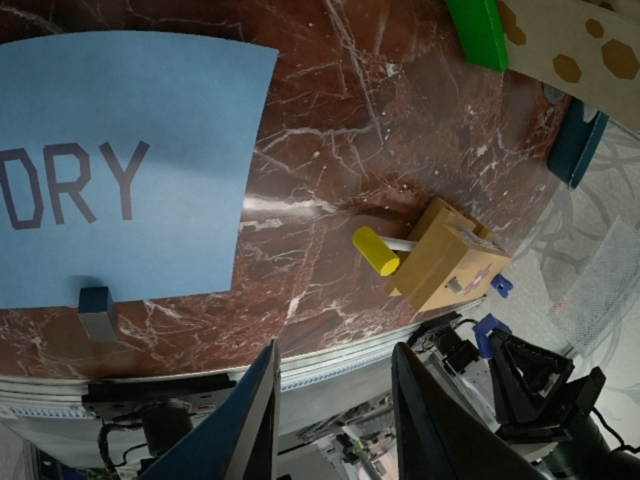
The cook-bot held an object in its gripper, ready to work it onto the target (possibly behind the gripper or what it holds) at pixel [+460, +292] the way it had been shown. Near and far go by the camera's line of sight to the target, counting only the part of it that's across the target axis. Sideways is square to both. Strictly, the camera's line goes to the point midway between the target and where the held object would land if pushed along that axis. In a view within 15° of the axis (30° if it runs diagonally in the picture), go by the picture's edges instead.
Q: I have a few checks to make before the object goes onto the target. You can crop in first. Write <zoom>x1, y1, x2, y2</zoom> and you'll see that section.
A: <zoom>430, 260, 530, 360</zoom>
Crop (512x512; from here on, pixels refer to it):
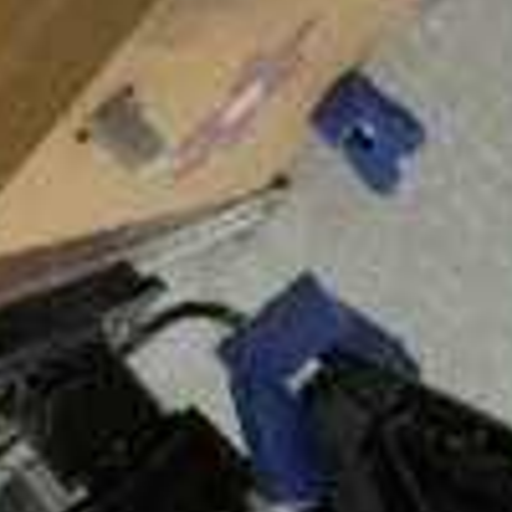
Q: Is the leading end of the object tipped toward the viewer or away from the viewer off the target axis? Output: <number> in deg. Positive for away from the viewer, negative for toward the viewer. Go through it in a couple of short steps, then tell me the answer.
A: If it were straight, the object would be seen about 84° from end-on
It's seen about 91° from end-on
Its back end leans 91 - 84 = 7° away from the viewer, so its leading end points toward the viewer
So: -7
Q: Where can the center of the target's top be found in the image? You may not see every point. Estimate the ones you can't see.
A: (154, 166)
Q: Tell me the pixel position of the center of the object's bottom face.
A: (259, 308)
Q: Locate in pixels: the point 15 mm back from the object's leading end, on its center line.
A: (310, 377)
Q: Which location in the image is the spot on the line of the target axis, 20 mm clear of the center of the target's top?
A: (228, 246)
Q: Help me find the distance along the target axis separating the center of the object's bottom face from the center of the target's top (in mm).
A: 32.1 mm
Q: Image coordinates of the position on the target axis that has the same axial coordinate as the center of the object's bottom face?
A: (274, 296)
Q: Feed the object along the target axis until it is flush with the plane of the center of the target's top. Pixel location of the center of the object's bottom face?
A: (139, 177)
